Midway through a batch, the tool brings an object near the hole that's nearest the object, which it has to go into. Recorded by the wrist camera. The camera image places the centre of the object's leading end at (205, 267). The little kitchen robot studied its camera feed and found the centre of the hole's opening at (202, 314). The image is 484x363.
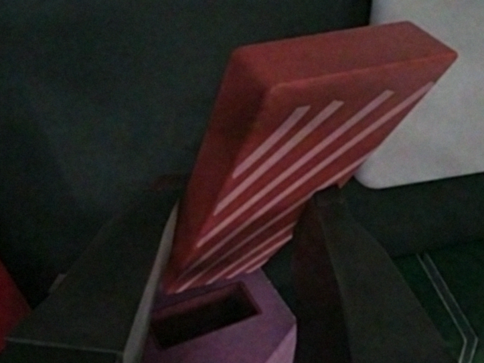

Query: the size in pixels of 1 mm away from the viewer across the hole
3.0
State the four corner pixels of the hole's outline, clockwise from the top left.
(146, 314), (238, 282), (259, 313), (161, 349)
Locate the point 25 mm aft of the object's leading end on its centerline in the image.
(230, 230)
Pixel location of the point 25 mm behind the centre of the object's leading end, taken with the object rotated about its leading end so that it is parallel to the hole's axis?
(202, 187)
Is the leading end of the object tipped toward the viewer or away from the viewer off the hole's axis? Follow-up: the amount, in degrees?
26° away
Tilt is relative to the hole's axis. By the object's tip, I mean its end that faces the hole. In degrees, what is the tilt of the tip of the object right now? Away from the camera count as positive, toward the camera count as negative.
+26°
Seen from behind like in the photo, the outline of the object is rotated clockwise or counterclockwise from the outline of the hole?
clockwise
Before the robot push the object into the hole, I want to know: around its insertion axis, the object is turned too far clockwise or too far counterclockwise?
Too far clockwise
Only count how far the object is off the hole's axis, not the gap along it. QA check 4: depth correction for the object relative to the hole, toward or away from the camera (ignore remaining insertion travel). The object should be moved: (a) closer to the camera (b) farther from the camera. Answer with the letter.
a
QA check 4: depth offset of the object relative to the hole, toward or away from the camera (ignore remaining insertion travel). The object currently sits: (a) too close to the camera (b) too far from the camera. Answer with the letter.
b
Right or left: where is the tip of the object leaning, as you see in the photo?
left
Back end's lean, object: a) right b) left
a
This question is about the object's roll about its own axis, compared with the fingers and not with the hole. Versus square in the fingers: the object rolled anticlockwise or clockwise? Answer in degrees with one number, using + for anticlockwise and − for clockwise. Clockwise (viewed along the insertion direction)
26
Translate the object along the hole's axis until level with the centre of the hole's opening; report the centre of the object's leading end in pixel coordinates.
(207, 304)
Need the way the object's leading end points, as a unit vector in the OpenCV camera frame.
[-0.17, 0.32, 0.93]
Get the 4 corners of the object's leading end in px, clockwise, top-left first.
(154, 263), (244, 239), (255, 270), (165, 296)
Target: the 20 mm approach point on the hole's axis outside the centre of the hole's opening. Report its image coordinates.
(199, 262)
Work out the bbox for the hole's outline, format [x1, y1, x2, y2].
[146, 282, 259, 349]
